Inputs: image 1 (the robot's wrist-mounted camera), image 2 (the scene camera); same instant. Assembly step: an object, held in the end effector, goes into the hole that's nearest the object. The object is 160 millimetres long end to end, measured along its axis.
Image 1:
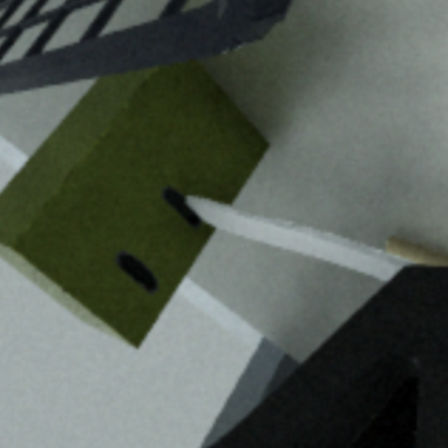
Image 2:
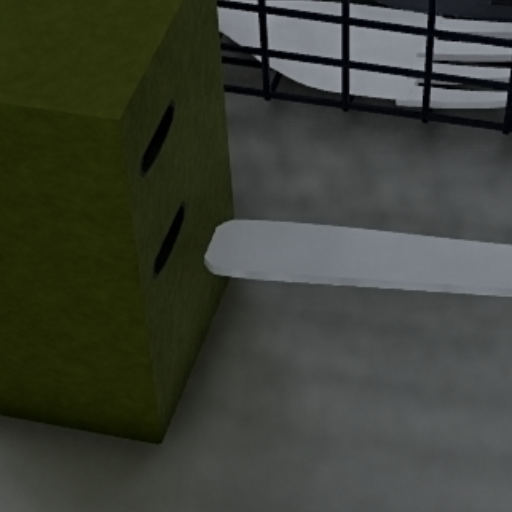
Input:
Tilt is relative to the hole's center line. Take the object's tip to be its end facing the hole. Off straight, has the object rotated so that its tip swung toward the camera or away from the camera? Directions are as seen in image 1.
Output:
Away from the camera
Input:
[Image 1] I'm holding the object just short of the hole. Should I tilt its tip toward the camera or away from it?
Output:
Toward the camera.
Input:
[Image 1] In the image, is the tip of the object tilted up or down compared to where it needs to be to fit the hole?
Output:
up
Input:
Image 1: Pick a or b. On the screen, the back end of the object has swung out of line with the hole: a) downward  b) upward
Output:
a
